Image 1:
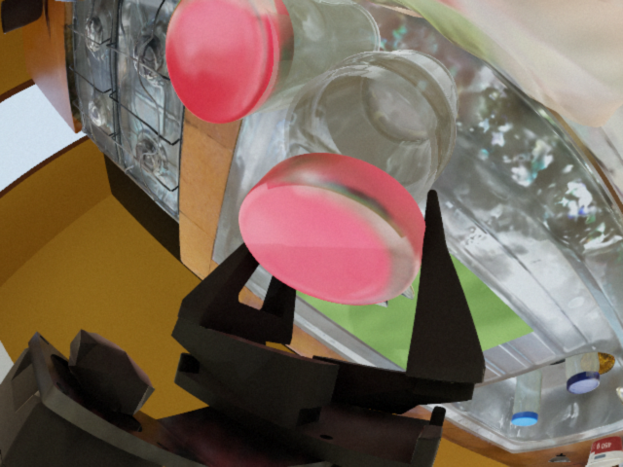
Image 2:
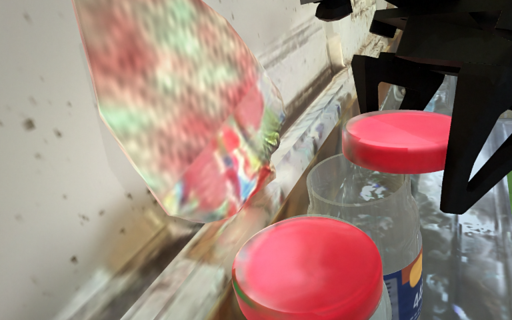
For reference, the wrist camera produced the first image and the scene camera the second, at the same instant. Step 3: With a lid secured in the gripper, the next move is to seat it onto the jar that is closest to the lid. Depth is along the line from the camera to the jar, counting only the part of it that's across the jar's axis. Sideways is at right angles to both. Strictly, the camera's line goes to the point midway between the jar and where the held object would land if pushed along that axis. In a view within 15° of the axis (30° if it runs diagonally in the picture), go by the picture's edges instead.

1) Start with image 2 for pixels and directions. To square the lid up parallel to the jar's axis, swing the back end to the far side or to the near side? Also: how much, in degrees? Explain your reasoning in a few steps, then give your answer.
If it were straight, the lid would be seen about 61° from end-on
It's seen about 68° from end-on
Its back end leans 68 - 61 = 7° to the far side, so its leading end points to the near side
So: 7° to the near side
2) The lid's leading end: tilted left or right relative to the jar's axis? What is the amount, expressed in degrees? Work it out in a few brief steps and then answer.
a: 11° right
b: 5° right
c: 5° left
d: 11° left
Leading end at (399, 149)
10 mm back along its center line: (400, 134)
If it were straight, that would be at (399, 135)
The difference has a component of 1.5 px right
At about 1.81 px/mm, that's 1.5 / 1.81 = 0.8 mm
Its back end leans asin(0.8 / 10) = 5° that way, so its leading end points left
So: c
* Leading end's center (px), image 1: (336, 227)
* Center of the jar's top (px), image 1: (353, 152)
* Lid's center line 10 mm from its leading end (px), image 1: (327, 244)
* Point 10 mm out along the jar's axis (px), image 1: (343, 161)
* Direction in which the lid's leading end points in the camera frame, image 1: [0.38, -0.69, 0.62]
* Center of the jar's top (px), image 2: (355, 175)
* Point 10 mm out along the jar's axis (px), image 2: (354, 162)
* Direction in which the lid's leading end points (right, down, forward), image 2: [0.12, 0.92, 0.38]
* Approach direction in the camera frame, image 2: [0.23, 0.86, 0.46]
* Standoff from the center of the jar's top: 13.1 mm
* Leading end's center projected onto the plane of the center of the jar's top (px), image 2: (400, 167)
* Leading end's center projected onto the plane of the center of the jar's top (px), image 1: (348, 210)
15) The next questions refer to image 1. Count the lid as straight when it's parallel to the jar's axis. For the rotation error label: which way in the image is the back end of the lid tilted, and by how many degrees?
Right, 8°
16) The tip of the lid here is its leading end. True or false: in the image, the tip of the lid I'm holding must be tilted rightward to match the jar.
True
